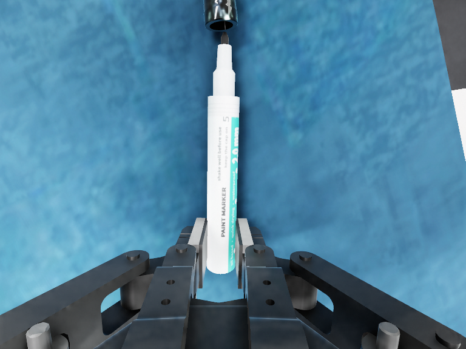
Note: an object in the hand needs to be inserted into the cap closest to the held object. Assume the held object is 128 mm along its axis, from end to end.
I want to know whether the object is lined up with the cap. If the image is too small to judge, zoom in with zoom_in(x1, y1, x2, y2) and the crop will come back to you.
zoom_in(190, 0, 290, 100)
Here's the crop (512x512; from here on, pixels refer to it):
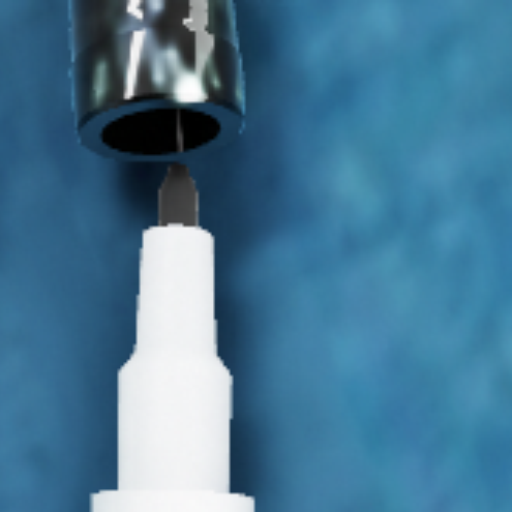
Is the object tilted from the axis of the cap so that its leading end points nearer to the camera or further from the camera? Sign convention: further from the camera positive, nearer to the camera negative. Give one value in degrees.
0
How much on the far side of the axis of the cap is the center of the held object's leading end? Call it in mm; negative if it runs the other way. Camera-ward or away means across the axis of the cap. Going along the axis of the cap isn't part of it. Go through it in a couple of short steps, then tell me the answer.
Leading end at (178, 164), cap at (160, 132)
Gap along the axis ≈ 2.4 mm
Pushed straight in, it lands at (176, 138)
Its miss has a component of 7.2 px further from the camera
Scale that way ≈ 3.92 px/mm
Offset = 7.2 / 3.92 = 1.8 mm
=> 1.8
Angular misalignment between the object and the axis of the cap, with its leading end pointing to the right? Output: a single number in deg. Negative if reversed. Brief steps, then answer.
Leading end at (178, 164)
30 mm back along its center line: (173, 482)
If it were straight, that would be at (202, 481)
The difference has a component of 29.1 px to the left
At about 9.83 px/mm, that's 29.1 / 9.83 = 3.0 mm
Its tail end leans asin(3.0 / 30) = 6° that way, so its leading end points to the right
=> 6
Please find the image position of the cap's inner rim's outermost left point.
(100, 137)
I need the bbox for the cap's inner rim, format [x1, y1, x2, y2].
[101, 108, 220, 154]
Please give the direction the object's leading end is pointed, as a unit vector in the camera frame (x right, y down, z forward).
[0.02, -0.98, -0.17]
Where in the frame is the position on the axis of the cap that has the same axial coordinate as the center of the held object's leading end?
(162, 158)
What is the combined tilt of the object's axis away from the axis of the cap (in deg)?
6
